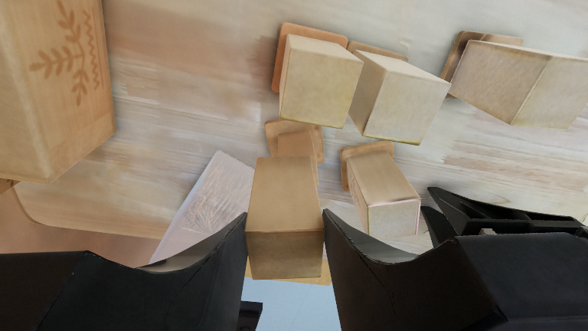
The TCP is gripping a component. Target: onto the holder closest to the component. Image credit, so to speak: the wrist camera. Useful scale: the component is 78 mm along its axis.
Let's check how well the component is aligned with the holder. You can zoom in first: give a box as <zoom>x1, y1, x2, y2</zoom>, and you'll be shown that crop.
<zoom>180, 140, 340, 300</zoom>
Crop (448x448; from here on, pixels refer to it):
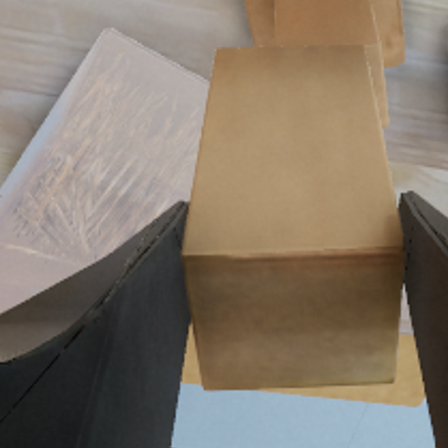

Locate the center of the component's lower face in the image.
[292, 107]

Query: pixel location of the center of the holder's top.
[333, 94]

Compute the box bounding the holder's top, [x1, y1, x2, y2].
[272, 43, 390, 142]

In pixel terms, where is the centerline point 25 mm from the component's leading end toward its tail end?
[293, 161]

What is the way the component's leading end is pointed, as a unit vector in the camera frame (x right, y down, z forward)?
[-0.05, -0.52, 0.85]

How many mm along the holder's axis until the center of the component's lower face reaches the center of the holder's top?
3.2 mm

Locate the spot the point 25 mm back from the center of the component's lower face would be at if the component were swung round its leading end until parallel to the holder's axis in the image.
[293, 162]

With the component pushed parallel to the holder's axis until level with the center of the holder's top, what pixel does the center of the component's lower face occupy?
[292, 101]

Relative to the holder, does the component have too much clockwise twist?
Yes.

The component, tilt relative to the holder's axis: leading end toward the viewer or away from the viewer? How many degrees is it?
1° away
